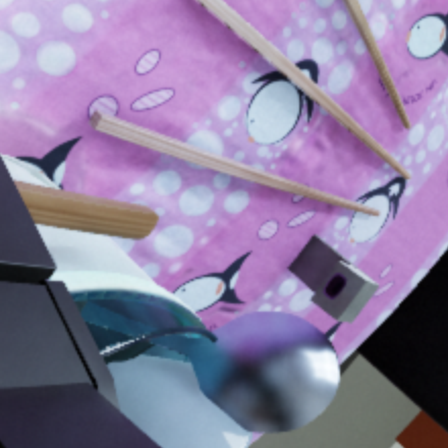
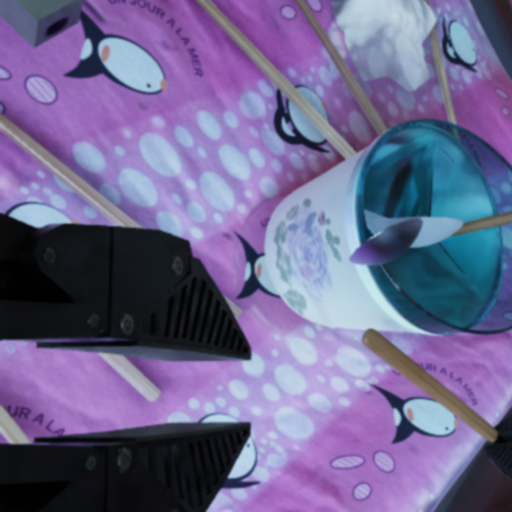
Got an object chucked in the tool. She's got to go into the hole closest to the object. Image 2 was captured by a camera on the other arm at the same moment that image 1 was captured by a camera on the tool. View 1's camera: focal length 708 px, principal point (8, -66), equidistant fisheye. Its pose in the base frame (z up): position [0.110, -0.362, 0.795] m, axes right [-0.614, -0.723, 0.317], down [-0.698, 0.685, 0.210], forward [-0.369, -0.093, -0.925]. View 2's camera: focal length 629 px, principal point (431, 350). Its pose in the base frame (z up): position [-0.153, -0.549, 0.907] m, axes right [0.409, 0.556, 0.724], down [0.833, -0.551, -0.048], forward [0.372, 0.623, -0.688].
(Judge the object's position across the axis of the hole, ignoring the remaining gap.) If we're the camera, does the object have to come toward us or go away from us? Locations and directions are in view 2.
away from us
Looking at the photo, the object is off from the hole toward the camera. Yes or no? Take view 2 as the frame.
Yes
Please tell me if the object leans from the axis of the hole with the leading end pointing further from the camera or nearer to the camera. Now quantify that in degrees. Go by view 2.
6 deg nearer
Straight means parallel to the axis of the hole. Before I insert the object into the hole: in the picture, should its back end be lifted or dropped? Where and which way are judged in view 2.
Dropped
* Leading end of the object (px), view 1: (149, 224)
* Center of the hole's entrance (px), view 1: (335, 286)
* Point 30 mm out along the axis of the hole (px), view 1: (318, 281)
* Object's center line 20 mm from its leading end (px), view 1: (105, 216)
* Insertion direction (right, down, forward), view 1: [0.66, 0.49, 0.58]
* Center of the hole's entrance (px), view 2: (57, 26)
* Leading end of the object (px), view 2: (365, 333)
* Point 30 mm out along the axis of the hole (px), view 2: (112, 81)
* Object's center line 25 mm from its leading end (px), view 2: (398, 360)
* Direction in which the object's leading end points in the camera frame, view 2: [-0.69, -0.59, -0.42]
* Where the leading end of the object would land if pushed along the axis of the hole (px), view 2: (55, 25)
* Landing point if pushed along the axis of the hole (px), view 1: (339, 286)
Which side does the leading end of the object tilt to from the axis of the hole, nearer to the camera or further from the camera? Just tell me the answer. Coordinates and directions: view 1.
Nearer
